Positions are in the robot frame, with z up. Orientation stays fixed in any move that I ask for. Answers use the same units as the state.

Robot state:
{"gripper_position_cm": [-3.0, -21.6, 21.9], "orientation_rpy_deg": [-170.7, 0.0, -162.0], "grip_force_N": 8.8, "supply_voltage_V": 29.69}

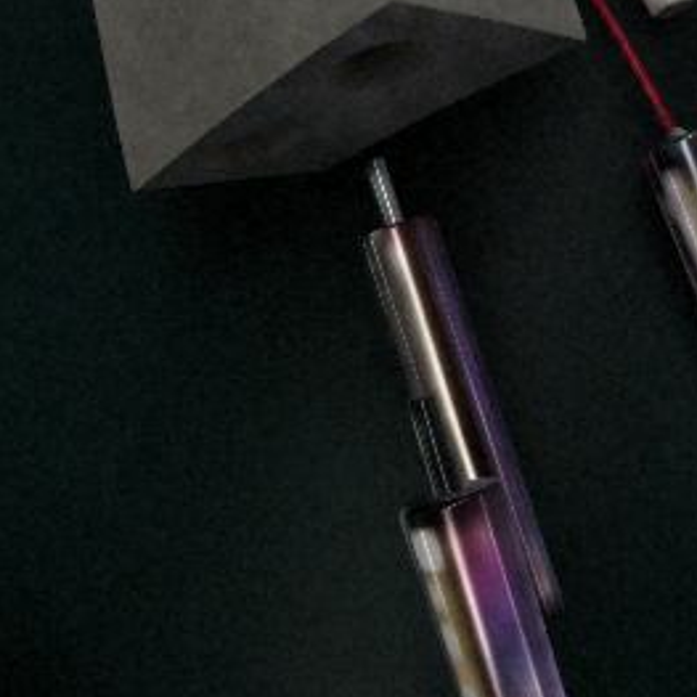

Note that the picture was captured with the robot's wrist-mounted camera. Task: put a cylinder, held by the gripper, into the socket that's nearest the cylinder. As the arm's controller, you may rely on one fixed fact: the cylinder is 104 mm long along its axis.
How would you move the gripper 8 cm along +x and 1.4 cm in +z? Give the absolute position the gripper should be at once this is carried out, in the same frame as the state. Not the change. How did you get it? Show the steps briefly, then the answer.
Now at [-3.0, -21.6, 21.9]
Move by [8.0, 0.0, 1.4]
x: -3.0 + 8.0 = 5.0
y: -21.6 + 0.0 = -21.6
z: 21.9 + 1.4 = 23.3
So: [5.0, -21.6, 23.3]
